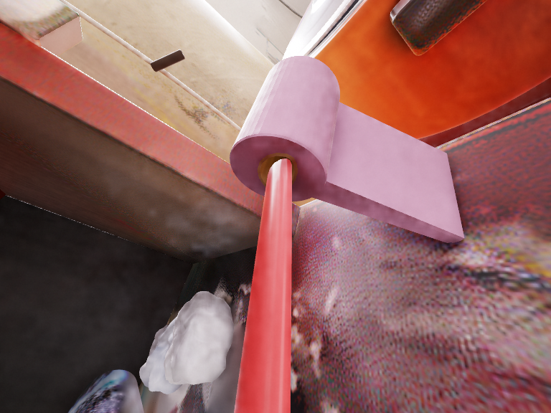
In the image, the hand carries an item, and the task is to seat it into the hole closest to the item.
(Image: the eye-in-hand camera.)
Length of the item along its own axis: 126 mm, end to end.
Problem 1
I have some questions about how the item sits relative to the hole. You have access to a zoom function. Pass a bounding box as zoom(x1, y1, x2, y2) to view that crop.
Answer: zoom(60, 60, 370, 370)
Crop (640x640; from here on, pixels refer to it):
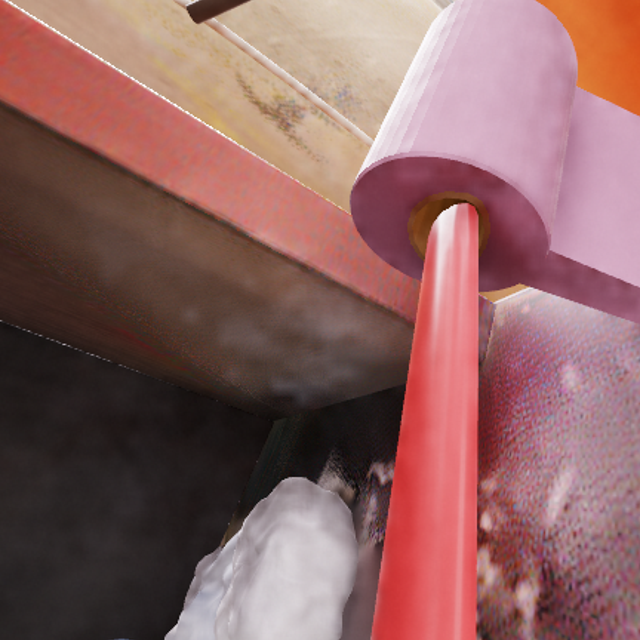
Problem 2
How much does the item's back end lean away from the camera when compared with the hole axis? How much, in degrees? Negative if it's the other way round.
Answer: -11
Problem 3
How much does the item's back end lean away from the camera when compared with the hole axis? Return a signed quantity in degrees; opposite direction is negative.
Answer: -11
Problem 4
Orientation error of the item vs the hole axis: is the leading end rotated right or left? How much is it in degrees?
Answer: 9° left
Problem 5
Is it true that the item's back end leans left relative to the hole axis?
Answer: no
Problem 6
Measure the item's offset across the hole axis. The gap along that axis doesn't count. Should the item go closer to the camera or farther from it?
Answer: Farther
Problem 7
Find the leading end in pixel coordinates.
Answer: (451, 235)
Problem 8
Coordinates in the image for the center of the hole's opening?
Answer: (446, 236)
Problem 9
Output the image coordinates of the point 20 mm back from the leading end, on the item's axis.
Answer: (444, 347)
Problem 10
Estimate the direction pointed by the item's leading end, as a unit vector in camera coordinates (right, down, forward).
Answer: [0.06, -0.77, 0.63]
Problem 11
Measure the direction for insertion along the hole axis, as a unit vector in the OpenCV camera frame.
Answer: [0.24, -0.84, 0.48]
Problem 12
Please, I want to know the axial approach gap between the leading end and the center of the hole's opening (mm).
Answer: 4.0
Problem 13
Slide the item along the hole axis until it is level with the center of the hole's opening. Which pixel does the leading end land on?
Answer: (457, 215)
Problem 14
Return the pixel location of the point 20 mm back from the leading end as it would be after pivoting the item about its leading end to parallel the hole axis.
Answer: (414, 355)
